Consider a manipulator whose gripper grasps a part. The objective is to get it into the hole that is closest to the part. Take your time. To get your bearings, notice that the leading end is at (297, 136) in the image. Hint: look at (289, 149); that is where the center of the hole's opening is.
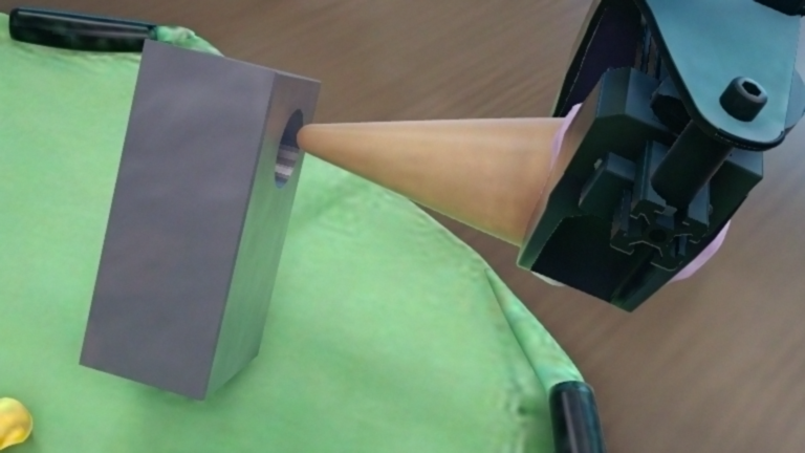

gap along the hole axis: 1.4 mm
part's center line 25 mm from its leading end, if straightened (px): (406, 164)
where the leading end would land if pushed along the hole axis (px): (291, 134)
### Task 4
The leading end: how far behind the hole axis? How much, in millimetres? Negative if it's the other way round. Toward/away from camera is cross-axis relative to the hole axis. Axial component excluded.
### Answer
-1.5
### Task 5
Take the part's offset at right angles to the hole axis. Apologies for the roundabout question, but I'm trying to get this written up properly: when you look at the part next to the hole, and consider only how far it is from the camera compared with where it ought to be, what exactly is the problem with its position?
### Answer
It's too close to the camera
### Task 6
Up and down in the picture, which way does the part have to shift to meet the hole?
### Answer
Down
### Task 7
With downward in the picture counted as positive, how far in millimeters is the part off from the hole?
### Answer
-3.2 mm
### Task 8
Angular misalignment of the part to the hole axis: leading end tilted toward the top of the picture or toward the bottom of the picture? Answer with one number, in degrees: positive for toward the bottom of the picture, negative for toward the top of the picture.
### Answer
3
